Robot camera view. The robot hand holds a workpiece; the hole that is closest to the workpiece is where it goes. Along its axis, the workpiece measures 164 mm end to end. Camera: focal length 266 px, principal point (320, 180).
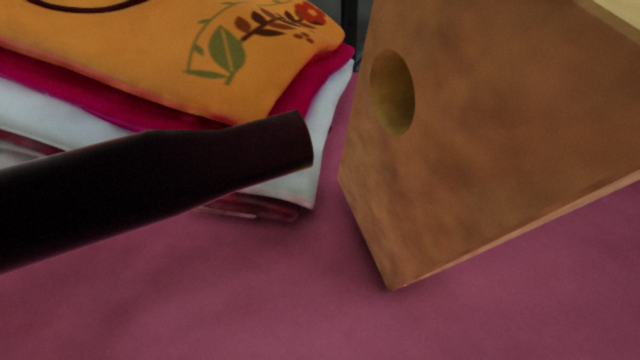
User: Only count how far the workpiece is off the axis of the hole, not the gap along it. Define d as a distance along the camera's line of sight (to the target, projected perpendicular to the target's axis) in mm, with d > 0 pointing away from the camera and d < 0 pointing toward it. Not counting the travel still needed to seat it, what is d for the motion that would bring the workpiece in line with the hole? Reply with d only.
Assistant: -7.9

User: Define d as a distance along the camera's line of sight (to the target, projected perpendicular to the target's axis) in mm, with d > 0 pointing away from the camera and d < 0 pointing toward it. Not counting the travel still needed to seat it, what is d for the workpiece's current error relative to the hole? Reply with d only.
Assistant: 7.9

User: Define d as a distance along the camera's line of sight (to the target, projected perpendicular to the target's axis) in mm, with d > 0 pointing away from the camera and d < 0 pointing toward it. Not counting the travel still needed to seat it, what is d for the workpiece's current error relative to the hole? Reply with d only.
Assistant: 7.9

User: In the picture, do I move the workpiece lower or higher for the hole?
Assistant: Move it higher in the picture.

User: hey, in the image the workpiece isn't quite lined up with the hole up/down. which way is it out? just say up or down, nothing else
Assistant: down
